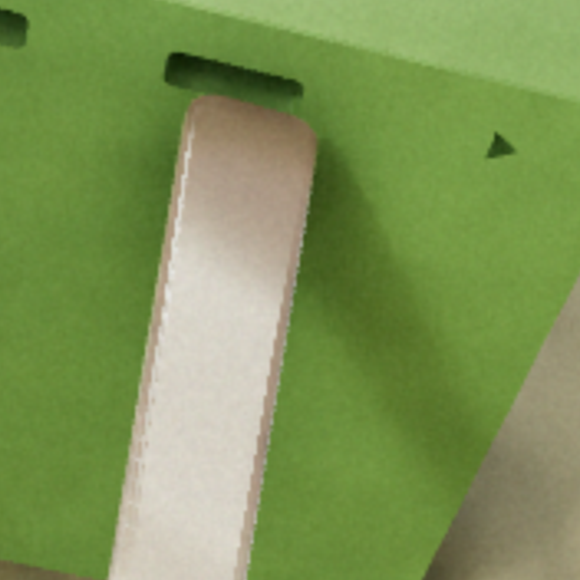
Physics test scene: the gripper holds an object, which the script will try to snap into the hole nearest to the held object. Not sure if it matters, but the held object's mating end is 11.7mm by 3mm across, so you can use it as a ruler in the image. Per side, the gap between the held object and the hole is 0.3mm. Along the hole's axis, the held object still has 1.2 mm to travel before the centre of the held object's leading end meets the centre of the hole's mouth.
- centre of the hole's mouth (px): (233, 83)
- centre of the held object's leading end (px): (253, 115)
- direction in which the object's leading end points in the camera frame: [0.08, -0.60, 0.79]
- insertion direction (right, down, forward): [0.08, -0.63, 0.78]
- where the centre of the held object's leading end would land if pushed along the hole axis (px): (254, 108)
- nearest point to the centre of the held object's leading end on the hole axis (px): (232, 90)
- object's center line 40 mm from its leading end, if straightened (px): (200, 457)
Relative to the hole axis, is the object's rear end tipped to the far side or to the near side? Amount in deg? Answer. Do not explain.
near side, 2°
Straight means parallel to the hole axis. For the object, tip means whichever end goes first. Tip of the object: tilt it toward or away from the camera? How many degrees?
Toward, 2°
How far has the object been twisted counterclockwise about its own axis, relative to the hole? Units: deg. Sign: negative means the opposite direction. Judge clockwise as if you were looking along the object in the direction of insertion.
-2
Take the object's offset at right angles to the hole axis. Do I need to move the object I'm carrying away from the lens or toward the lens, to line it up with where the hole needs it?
I need to move it toward the lens.
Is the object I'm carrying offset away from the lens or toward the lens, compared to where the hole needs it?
It's offset away from the lens.
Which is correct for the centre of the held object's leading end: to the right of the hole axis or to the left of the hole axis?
right
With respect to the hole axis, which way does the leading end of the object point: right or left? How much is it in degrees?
0°
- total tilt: 2°
